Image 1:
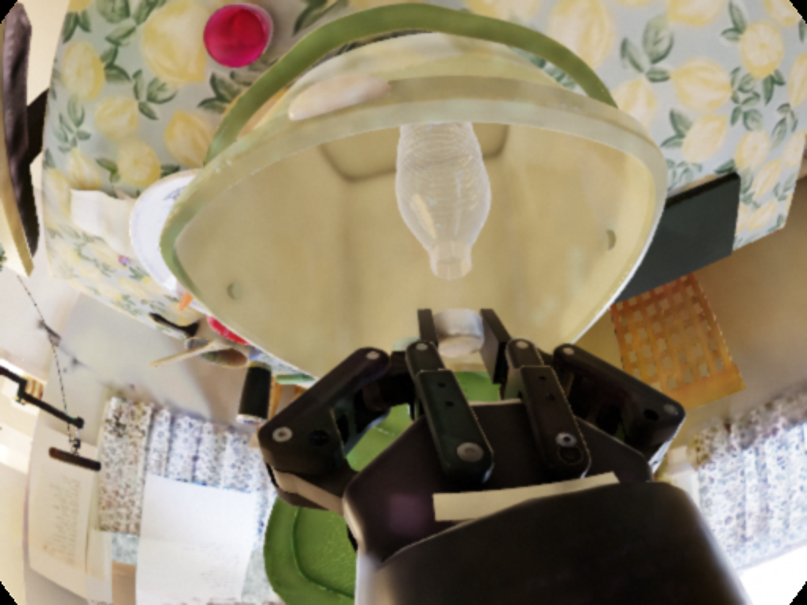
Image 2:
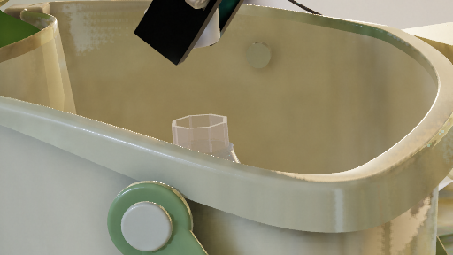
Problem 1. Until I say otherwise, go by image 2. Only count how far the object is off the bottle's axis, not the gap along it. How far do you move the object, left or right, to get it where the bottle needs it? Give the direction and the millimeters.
4 mm right
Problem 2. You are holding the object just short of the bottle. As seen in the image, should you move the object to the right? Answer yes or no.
Yes
